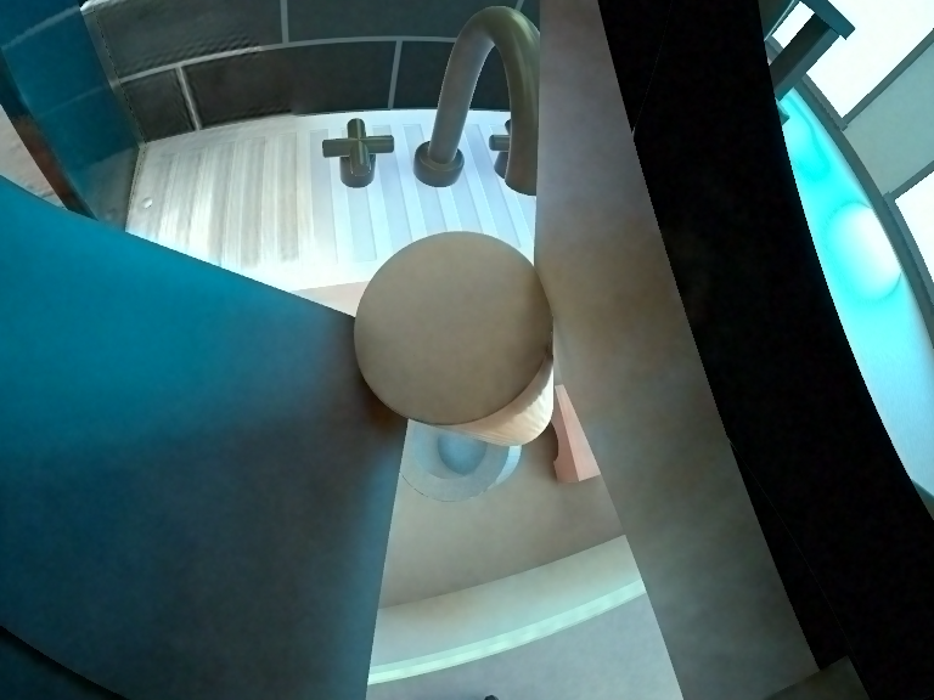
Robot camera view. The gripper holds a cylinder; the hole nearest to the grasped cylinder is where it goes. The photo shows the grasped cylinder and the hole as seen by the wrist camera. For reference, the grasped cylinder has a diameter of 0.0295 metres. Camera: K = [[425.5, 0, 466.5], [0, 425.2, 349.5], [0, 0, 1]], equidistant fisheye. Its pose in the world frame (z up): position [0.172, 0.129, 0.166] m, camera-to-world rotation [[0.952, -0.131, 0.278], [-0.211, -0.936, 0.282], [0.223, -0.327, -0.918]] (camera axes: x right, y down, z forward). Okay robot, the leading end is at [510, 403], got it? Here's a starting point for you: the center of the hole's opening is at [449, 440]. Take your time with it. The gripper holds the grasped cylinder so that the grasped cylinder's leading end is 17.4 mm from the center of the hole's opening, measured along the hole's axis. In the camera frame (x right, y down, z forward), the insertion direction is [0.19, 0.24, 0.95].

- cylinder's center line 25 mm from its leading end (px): [501, 392]
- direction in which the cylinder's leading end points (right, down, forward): [0.20, 0.25, 0.95]
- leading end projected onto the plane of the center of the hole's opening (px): [514, 409]
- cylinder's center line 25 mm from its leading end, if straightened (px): [502, 393]

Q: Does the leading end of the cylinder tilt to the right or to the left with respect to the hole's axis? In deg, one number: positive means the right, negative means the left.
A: 0

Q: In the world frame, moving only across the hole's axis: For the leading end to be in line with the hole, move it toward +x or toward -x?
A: -x

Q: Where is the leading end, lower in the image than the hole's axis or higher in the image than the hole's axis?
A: higher

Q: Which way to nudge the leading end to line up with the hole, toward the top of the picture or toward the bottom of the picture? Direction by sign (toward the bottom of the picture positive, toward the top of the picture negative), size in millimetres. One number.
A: 12

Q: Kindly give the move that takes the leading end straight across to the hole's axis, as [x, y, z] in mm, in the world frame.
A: [-25.2, -6.1, -11.5]

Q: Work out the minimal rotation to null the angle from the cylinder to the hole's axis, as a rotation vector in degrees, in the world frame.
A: [1, 0, 0]

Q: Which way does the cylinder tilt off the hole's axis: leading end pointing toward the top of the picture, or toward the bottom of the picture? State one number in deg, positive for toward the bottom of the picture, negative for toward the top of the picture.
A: 1
